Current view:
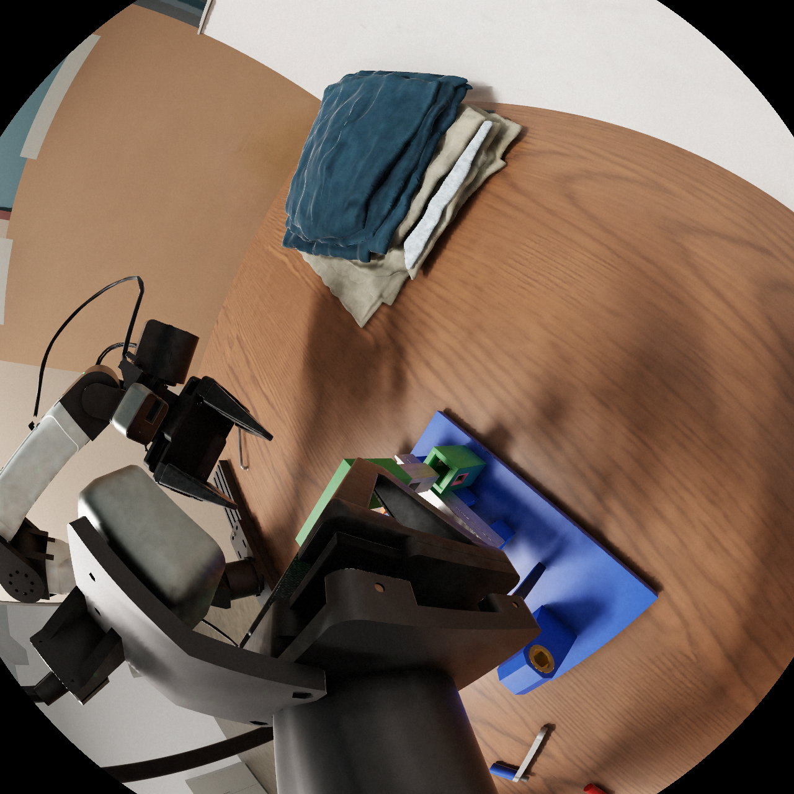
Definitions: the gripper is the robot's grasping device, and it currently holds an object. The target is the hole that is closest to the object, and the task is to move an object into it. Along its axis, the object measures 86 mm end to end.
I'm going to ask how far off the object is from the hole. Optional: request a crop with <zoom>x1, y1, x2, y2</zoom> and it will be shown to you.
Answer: <zoom>360, 430, 460, 530</zoom>
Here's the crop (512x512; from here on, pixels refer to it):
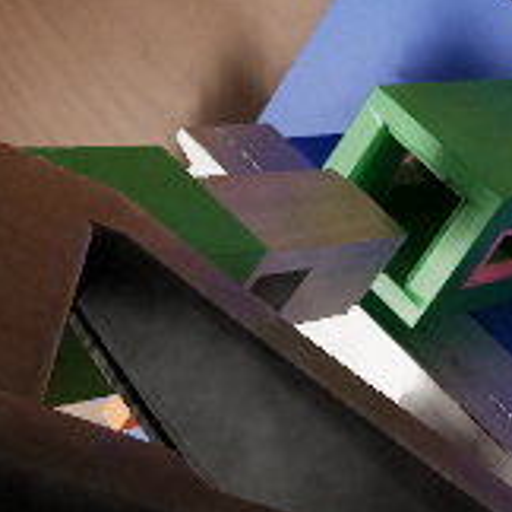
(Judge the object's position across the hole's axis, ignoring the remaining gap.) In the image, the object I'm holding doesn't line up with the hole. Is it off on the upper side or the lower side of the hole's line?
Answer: lower
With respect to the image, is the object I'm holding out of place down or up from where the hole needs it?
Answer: down
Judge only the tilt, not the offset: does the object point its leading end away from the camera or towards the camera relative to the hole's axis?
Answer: away
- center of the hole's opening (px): [394, 206]
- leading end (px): [358, 238]
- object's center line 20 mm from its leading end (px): [284, 249]
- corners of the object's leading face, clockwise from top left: [352, 178], [413, 233], [364, 299], [306, 243]
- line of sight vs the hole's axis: 32 degrees
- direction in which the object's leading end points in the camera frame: [0.55, 0.14, 0.82]
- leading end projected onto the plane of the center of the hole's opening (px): [408, 229]
